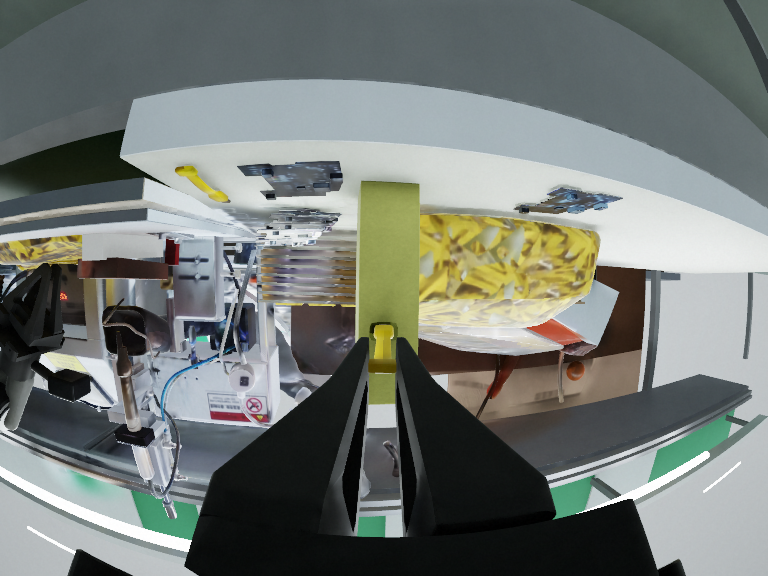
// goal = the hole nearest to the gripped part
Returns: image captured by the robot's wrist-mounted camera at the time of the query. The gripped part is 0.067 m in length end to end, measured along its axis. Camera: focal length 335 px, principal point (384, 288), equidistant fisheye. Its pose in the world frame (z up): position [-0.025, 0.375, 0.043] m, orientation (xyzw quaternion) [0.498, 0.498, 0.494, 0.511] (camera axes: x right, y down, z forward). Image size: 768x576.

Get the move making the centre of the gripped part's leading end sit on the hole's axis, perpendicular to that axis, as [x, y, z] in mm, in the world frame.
[0.0, 0.1, 3.4]
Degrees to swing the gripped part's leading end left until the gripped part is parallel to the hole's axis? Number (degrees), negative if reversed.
+7
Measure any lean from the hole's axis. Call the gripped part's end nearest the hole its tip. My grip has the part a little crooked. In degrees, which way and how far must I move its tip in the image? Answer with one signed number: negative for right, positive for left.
7°
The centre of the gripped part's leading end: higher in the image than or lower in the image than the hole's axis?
Higher
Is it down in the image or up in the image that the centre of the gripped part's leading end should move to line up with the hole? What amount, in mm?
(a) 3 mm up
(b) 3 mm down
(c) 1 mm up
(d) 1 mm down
b
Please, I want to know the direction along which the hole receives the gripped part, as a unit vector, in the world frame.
[0.99, -0.14, 0.00]
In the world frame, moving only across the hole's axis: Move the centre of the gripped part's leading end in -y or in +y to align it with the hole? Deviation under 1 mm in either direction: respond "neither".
neither
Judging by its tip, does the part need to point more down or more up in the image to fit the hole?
down
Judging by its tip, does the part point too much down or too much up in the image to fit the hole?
up
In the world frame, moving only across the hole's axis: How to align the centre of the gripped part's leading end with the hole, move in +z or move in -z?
+z
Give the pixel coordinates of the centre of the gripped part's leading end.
(384, 325)
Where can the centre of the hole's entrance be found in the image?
(383, 331)
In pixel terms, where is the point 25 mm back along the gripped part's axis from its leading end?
(383, 337)
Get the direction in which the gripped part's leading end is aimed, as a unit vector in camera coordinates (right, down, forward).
[0.01, -0.11, 0.99]
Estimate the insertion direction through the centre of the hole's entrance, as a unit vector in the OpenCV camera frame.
[-0.12, -0.01, 0.99]
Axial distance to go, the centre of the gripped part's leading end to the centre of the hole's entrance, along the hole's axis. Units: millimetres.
Can't tell exactly from nearly end-on: about 0 to 14 mm. A side view would help.
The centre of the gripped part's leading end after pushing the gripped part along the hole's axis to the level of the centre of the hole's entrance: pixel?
(383, 325)
